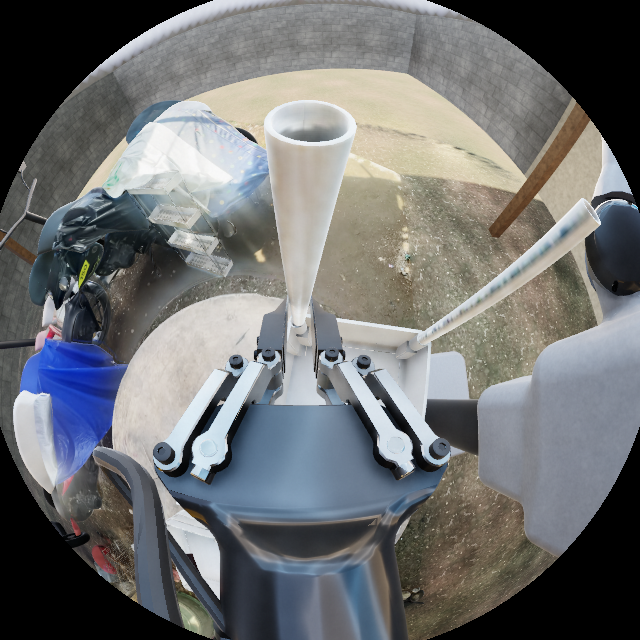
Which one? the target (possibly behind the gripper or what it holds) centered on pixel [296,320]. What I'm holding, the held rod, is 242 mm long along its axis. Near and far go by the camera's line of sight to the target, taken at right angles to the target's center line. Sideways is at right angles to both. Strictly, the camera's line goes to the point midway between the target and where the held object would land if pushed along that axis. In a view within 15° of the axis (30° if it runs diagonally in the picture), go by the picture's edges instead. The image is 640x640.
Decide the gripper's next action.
Tilt the held rod's top 3° left and 12° away from the camera, pivoting on its bottom. Shift the held rod 2.3 mm left and 1.5 mm away from the camera. Then slide it straight in.
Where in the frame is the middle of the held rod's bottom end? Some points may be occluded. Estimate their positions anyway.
[298, 319]
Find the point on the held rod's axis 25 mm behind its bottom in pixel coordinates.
[298, 316]
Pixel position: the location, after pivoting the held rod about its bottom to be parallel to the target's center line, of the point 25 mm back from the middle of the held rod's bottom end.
[295, 312]
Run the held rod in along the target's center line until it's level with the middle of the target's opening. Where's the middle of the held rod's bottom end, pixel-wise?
[299, 320]
